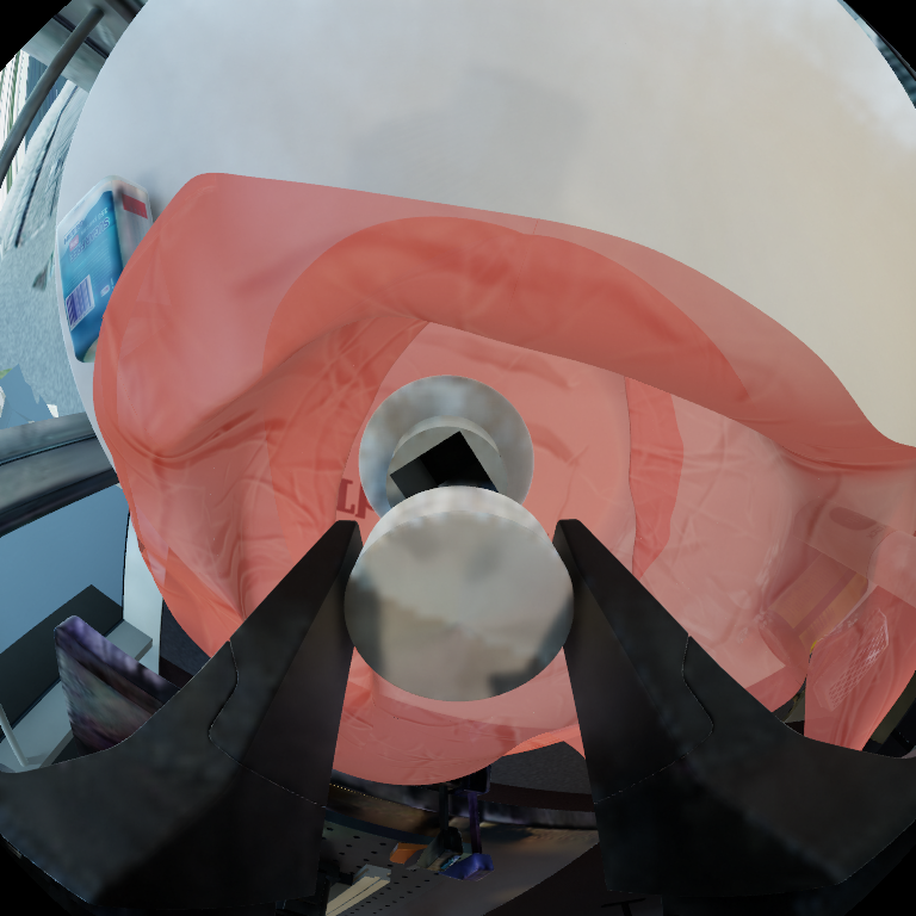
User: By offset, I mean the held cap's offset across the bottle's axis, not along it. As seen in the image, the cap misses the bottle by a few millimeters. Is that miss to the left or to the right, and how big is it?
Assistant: To the right, 2.0 mm
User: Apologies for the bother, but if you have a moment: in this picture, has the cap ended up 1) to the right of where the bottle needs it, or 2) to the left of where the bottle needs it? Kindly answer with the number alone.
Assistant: 1
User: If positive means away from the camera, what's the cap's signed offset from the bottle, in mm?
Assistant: +11.6 mm
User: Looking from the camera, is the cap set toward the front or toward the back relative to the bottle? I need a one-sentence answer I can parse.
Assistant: It is set toward the back.
